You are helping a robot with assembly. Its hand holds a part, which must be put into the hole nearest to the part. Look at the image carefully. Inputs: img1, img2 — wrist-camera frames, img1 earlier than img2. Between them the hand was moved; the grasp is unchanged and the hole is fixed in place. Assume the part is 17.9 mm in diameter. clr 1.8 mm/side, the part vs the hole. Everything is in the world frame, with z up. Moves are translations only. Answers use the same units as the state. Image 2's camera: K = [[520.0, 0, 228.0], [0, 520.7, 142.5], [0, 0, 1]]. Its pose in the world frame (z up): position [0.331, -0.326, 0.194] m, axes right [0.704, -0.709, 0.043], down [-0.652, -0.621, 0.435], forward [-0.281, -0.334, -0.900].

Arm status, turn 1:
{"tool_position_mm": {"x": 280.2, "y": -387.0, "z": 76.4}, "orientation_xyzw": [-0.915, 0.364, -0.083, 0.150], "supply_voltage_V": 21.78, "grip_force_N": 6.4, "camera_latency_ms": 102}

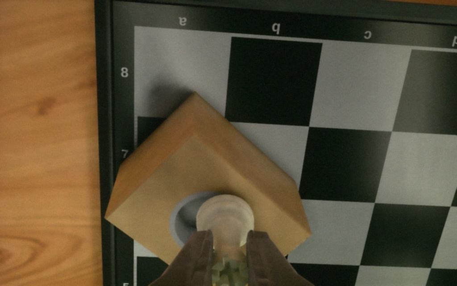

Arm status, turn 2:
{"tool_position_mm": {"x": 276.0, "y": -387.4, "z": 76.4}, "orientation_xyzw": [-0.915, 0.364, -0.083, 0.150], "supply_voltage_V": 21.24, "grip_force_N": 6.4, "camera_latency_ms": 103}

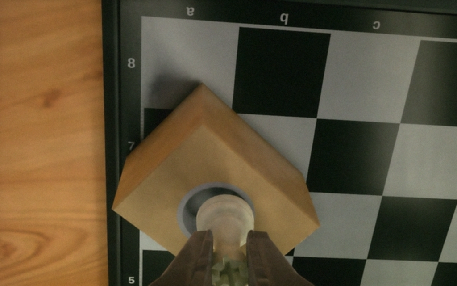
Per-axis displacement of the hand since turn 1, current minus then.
{"x": -4.2, "y": -0.4, "z": 0.0}
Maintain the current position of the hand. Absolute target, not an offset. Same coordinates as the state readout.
{"x": 276.0, "y": -387.4, "z": 76.4}
